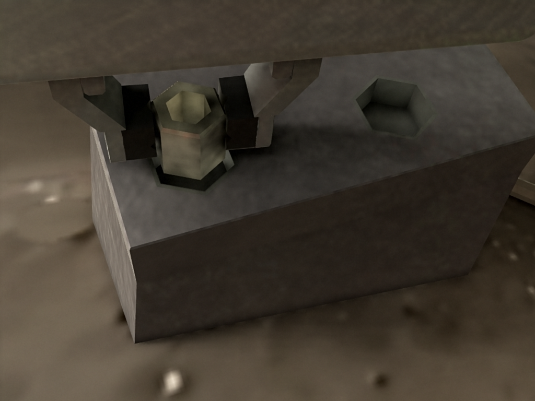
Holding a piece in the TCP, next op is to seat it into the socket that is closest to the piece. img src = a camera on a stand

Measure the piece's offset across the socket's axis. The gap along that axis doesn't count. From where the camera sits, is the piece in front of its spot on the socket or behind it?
behind
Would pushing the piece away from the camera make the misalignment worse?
Yes
